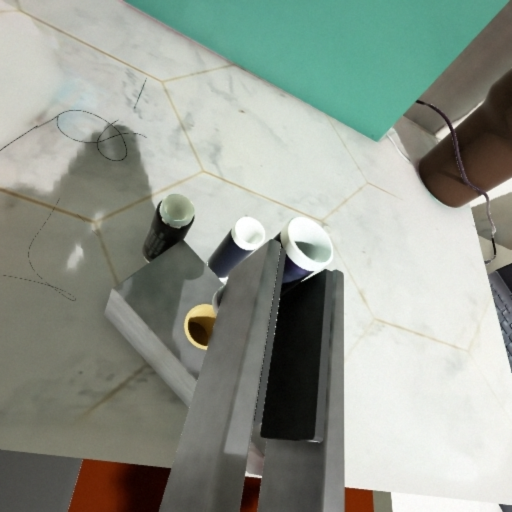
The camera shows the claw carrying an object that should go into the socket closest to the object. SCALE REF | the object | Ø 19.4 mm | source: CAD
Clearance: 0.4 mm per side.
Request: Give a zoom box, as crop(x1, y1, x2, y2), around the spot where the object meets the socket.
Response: crop(100, 200, 320, 420)
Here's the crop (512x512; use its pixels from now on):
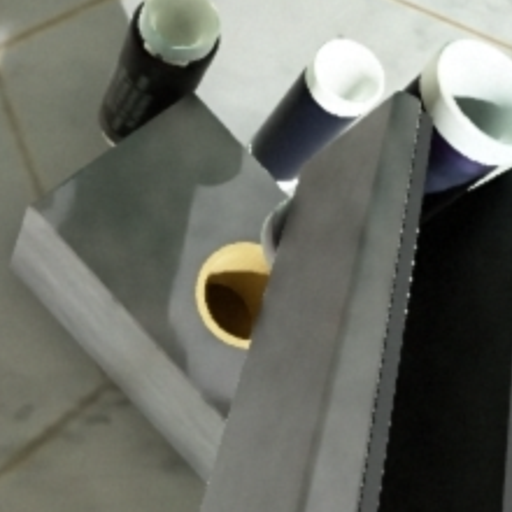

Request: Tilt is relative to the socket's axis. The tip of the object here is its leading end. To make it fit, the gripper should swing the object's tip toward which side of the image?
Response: Right

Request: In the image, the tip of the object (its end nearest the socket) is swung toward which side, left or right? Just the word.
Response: left

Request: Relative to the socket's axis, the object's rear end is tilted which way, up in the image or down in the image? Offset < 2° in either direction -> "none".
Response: Up

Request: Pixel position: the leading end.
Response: (305,249)

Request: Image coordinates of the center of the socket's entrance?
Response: (248,294)

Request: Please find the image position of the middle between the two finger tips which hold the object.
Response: (428,170)

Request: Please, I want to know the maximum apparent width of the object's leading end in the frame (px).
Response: 101 px

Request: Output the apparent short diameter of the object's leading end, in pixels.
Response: 81 px

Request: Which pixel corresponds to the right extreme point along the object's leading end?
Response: (349,258)

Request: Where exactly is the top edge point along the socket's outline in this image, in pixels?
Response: (251,250)

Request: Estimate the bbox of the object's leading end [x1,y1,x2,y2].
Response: [260, 204, 349, 297]

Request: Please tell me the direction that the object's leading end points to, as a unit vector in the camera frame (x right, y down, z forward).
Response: [-0.52, 0.50, 0.70]

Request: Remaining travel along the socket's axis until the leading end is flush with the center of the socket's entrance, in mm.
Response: 29.9 mm

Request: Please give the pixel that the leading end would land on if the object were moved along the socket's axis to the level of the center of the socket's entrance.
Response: (254,289)

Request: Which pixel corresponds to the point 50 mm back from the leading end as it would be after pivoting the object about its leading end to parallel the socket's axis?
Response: (438,144)

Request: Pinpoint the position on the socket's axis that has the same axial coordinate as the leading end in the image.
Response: (299,253)
